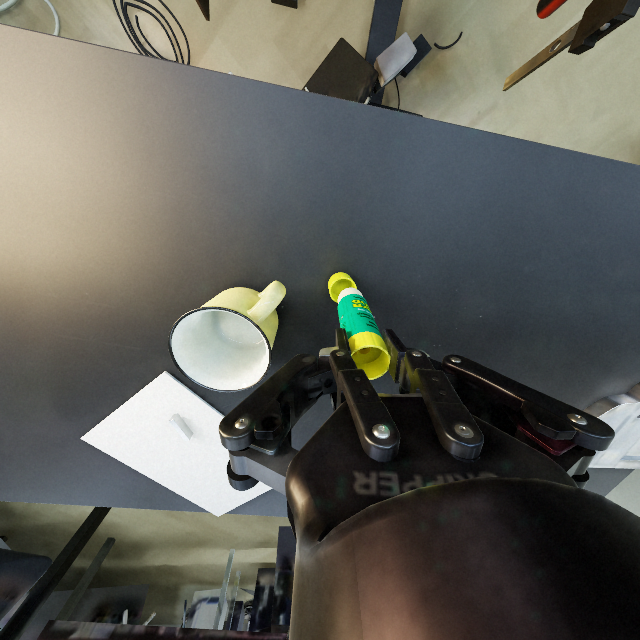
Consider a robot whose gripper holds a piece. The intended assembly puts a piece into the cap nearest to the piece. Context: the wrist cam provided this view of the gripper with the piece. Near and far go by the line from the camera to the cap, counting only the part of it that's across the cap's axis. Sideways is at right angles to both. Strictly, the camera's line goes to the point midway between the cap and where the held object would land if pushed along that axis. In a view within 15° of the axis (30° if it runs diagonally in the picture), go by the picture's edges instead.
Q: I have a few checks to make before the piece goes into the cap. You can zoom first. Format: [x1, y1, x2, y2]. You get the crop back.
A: [300, 260, 400, 360]
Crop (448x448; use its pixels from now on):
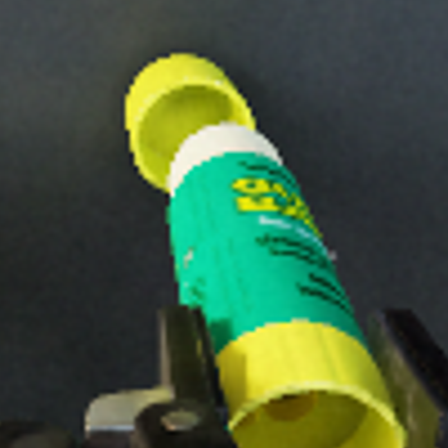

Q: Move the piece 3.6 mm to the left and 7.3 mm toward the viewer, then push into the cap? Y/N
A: No. Tilt the piece's tail end 4 degrees to the right and 4 degrees toward the viewer, pivoting on its leading end. Then make that move, and slide it straight in.

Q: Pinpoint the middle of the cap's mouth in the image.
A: [193, 138]

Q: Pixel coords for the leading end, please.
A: [223, 171]

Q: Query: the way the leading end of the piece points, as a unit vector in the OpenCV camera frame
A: [0.00, -0.48, 0.88]

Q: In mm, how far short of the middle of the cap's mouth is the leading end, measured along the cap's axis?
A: Unclear from this far: probably 0 to 25 mm. A closer look would settle it.

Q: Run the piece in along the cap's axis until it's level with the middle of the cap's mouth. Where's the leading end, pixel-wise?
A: [217, 158]

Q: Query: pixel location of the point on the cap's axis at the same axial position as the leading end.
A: [198, 151]
